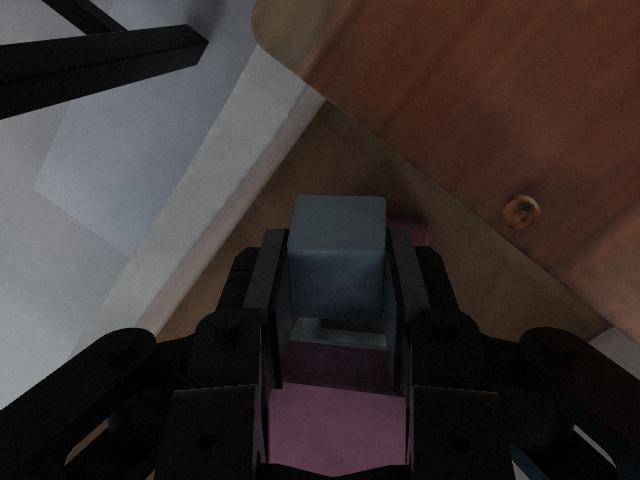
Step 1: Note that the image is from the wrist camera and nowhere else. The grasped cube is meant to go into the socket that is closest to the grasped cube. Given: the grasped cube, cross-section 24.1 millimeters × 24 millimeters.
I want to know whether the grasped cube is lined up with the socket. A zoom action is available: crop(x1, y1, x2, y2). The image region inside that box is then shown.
crop(240, 170, 450, 380)
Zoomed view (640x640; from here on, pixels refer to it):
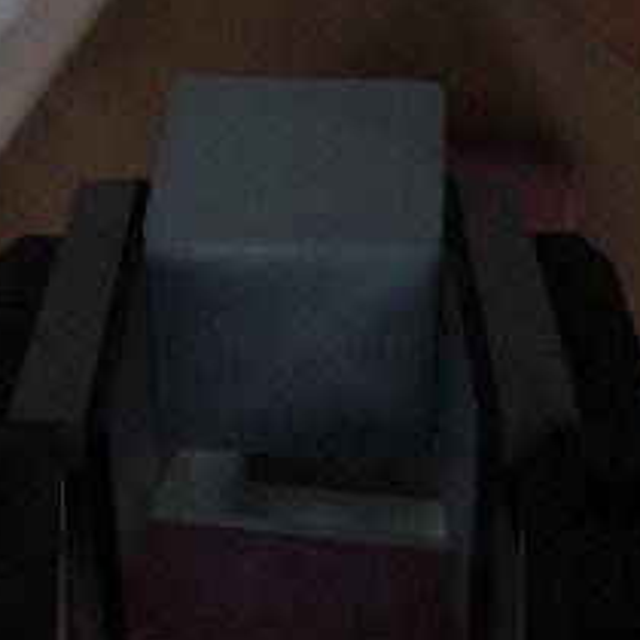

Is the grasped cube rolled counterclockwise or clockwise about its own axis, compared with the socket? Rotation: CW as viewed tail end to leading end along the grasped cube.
counterclockwise

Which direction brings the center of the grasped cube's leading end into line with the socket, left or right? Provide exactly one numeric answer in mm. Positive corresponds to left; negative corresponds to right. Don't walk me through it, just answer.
-2.9

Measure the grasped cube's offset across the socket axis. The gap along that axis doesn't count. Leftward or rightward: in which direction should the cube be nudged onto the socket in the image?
Rightward

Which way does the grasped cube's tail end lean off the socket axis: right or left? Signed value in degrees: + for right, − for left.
+1

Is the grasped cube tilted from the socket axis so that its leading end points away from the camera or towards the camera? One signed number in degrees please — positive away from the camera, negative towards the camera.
+14

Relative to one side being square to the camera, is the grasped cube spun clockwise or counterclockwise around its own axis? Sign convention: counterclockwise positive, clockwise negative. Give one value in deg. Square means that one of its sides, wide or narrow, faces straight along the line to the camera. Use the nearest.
-5

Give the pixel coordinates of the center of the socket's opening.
(336, 443)

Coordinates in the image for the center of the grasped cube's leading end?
(303, 363)

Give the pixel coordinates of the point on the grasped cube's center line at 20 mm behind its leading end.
(300, 192)

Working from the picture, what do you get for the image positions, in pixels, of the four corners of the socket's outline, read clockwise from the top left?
(236, 364), (484, 385), (456, 538), (170, 508)

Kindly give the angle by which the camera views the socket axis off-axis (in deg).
57°

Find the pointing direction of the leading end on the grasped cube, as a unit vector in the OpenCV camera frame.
[0.04, 0.78, 0.62]

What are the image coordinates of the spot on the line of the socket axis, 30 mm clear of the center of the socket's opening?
(331, 149)

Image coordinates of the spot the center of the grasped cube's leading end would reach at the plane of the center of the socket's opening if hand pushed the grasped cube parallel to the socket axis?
(305, 440)

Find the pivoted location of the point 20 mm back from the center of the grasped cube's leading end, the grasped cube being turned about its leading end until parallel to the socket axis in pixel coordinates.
(297, 164)
